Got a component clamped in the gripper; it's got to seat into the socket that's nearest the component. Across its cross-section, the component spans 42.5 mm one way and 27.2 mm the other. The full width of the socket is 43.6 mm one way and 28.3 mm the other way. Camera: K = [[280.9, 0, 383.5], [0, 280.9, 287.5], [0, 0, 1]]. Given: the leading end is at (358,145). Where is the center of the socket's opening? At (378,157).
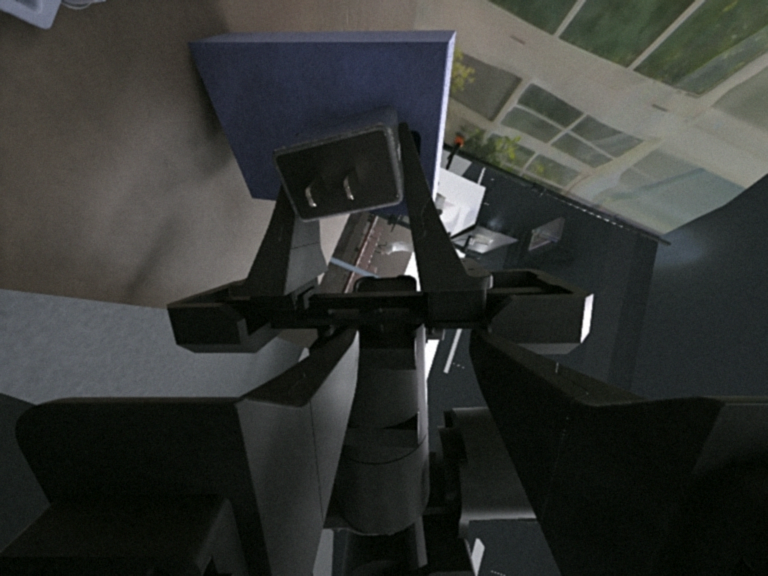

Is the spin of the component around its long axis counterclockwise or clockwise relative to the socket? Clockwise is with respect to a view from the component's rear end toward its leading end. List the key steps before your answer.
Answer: Across its leading end, its midline runs from (350,114) to (365,173)
Matched to the socket, that would run from (356,113) to (360,173)
So it's rolled about 13° counterclockwise
Final answer: Counterclockwise
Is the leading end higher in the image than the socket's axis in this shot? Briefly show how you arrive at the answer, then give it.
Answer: Leading end at (358,145), socket at (378,157)
Gap along the axis ≈ 7.4 mm
Pushed straight in, it lands at (363,139)
Its miss has a component of 16.0 px up in the image
Scale that way ≈ 1.98 px/mm
Offset = 16.0 / 1.98 = 8.1 mm
Final answer: Yes
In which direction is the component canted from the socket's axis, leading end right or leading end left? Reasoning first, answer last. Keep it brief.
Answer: Leading end at (358,145)
50 mm back along its center line: (339,177)
If it were straight, that would be at (319,197)
The difference has a component of 22.2 px right
At about 2.56 px/mm, that's 22.2 / 2.56 = 8.7 mm
Its rear end leans asin(8.7 / 50) = 10° that way, so its leading end points left
Final answer: Left
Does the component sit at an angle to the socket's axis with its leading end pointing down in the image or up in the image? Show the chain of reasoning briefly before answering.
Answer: Leading end at (358,145)
50 mm back along its center line: (339,177)
If it were straight, that would be at (319,197)
The difference has a component of 21.2 px up in the image
At about 2.54 px/mm, that's 21.2 / 2.54 = 8.3 mm
Its rear end leans asin(8.3 / 50) = 10° that way, so its leading end points down in the image
Final answer: Down
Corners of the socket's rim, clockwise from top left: (336,126), (421,131), (418,186), (343,179)
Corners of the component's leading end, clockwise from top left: (308,125), (395,102), (405,164), (328,181)
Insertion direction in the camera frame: [0.24, -0.72, 0.65]
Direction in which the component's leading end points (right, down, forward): [0.07, -0.62, 0.78]
